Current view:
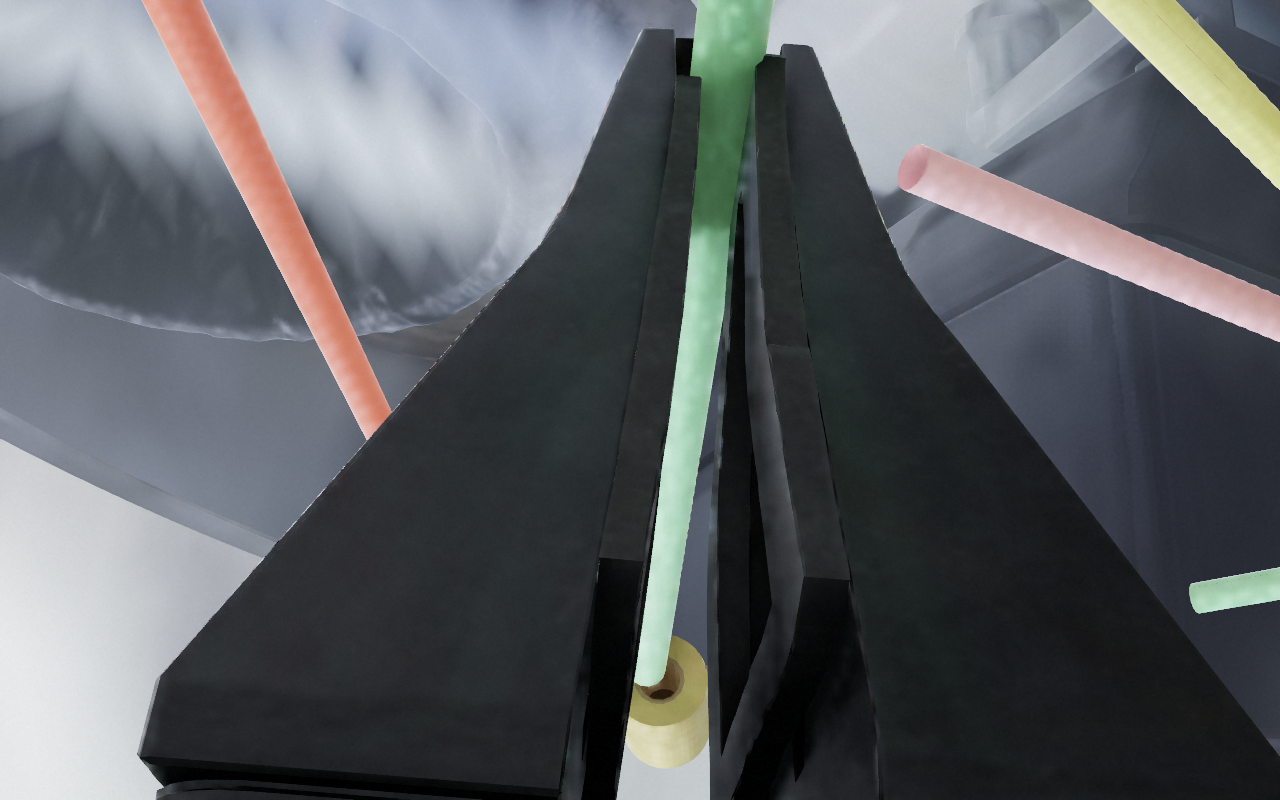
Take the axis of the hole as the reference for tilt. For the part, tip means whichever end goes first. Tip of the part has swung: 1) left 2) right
1
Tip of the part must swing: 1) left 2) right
2
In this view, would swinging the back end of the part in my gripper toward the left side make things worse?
No
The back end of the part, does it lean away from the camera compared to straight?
Yes
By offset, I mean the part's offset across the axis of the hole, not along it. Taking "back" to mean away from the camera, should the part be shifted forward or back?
forward
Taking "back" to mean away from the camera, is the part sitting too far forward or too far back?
too far back
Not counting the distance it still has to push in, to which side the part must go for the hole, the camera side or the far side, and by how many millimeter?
To the camera side, 1 mm.
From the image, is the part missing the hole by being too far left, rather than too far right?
Yes
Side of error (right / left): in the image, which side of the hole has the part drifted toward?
Left
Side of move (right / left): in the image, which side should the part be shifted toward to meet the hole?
Right
